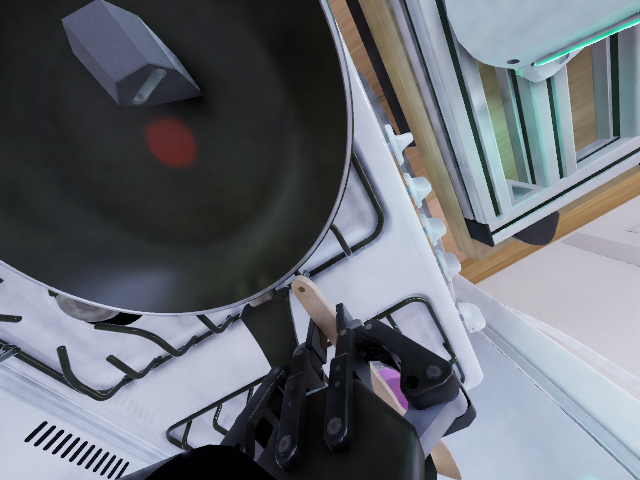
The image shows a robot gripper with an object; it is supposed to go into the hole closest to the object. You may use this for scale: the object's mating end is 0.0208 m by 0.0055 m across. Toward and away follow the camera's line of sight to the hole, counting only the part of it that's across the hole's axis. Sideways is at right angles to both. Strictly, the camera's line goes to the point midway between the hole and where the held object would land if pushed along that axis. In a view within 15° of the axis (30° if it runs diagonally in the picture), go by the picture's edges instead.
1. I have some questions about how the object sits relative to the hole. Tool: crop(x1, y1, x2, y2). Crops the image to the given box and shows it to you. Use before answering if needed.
crop(50, 0, 400, 350)
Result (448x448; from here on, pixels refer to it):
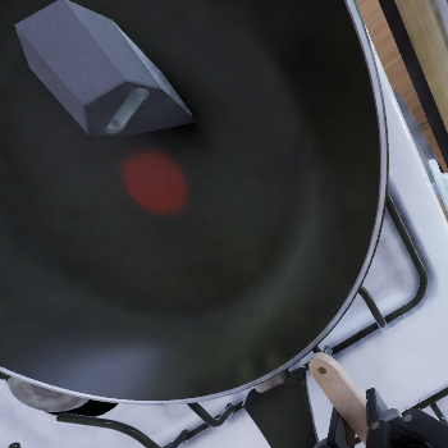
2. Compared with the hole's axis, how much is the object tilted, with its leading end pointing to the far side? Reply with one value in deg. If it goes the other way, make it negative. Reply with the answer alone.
2.8
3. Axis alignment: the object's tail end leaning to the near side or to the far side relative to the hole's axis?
Near side
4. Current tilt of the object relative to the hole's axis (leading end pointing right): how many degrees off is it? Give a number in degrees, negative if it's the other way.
2.2
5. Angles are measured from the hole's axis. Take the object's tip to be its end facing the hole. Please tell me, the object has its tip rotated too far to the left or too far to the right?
Too far to the right.
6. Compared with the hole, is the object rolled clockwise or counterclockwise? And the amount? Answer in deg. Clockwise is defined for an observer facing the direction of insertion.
Counterclockwise, 5.4 degrees
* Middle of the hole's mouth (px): [126, 112]
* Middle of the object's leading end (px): [314, 355]
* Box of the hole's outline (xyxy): [108, 92, 144, 129]
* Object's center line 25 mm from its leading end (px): [336, 384]
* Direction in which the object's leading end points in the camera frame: [-0.52, -0.80, -0.30]
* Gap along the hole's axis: 143.9 mm
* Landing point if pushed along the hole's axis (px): [119, 115]
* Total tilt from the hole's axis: 3.6 degrees
